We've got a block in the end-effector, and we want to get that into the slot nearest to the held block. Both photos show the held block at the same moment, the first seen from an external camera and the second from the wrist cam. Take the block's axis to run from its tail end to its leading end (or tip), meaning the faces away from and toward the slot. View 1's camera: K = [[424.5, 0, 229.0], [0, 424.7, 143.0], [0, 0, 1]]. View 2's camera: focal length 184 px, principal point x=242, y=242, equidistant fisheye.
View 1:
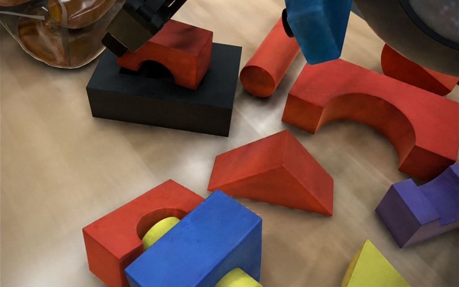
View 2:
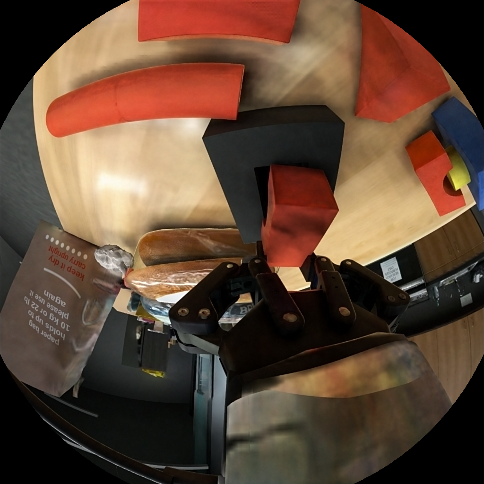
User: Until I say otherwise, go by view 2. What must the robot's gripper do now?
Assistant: Turn the block 12° counterclockwise, as seen from its tail end. Shift the block 0.0028 m left. Then push it straight in.

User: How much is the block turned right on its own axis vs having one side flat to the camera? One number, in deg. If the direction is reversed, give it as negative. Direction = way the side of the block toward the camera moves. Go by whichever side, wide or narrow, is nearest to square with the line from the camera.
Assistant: +17
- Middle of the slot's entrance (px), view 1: x=165, y=66
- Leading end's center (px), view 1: x=164, y=65
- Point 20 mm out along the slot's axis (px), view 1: x=164, y=48
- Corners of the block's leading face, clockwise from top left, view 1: x=136, y=42, x=210, y=65, x=195, y=90, x=117, y=65
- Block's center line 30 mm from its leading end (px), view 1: x=164, y=38
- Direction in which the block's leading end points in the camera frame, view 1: [-0.10, 0.64, 0.76]
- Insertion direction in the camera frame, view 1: [-0.09, 0.63, 0.77]
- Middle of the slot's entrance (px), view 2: x=283, y=202
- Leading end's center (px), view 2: x=287, y=204
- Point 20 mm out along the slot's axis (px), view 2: x=286, y=221
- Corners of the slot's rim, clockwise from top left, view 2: x=253, y=167, x=308, y=162, x=303, y=227, x=266, y=230
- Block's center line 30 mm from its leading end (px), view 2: x=292, y=235
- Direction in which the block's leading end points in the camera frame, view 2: [0.04, -0.85, 0.53]
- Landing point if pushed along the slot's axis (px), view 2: x=287, y=201
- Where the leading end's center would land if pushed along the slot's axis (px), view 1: x=164, y=68

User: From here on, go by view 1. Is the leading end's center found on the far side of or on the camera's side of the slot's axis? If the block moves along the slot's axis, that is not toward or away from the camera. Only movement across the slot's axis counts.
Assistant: Camera's side

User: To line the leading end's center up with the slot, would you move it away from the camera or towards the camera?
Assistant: Away
